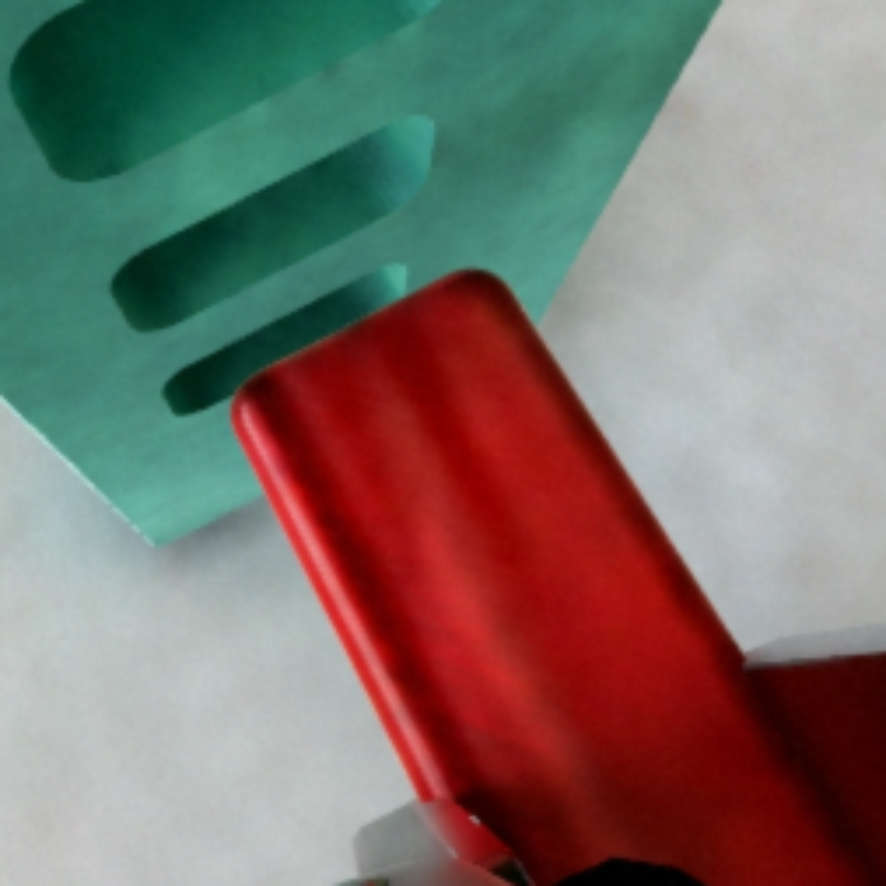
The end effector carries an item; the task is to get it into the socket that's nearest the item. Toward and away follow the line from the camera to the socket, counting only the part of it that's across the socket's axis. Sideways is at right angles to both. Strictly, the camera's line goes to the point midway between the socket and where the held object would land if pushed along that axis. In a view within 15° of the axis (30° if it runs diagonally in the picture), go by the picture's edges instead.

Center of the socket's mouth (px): (276, 231)
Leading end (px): (348, 330)
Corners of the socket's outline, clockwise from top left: (100, 272), (443, 94), (422, 197), (137, 344)
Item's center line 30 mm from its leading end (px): (587, 734)
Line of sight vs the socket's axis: 67.3°
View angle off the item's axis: 81.5°
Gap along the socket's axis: 11 mm
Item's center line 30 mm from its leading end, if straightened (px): (607, 740)
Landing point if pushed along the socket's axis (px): (277, 216)
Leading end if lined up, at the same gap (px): (345, 342)
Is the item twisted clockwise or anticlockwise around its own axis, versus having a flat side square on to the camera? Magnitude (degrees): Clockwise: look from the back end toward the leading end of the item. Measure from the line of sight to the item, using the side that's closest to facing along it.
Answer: Clockwise, 8.4°
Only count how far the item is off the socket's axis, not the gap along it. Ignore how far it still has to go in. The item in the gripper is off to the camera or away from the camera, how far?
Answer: To the camera, 2 mm.
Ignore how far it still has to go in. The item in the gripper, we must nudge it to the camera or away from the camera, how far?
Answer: Away from the camera, 2 mm.
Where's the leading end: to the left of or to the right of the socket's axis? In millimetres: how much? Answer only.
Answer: Right, 1 mm
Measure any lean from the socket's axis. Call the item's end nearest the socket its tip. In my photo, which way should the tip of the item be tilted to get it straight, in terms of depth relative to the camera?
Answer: Away from the camera
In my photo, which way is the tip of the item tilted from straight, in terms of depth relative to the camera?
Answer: Toward the camera
